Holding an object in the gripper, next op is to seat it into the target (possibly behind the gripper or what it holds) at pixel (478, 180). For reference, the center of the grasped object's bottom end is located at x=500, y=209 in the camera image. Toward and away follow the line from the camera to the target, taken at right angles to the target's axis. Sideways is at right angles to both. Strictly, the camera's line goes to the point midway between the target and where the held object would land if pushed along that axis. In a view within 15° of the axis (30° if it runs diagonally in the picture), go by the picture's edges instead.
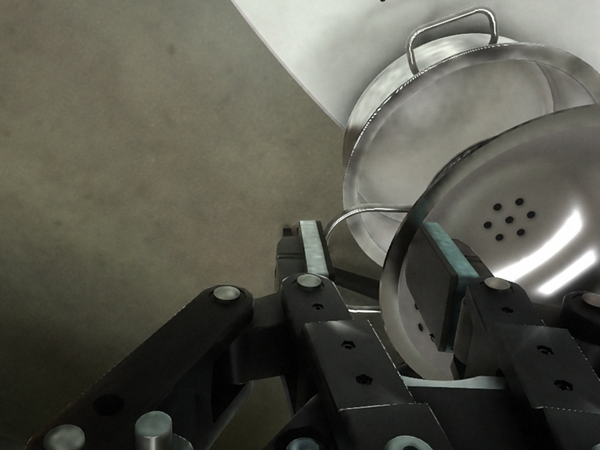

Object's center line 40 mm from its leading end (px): x=560, y=277
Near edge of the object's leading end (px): x=456, y=153
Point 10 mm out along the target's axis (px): x=489, y=194
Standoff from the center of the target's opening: 1.79 cm
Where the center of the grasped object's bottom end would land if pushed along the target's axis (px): x=480, y=184
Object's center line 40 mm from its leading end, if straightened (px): x=559, y=285
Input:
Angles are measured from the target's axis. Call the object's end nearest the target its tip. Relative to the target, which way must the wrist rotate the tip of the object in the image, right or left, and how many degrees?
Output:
Right, 2 degrees
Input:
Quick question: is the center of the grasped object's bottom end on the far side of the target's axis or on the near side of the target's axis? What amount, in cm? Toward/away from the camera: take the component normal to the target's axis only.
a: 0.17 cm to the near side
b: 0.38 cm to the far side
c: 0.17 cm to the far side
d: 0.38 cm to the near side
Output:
c
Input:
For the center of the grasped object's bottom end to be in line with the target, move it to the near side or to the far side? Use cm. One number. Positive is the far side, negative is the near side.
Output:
-0.17
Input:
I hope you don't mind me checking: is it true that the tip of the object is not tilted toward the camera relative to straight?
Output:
Yes
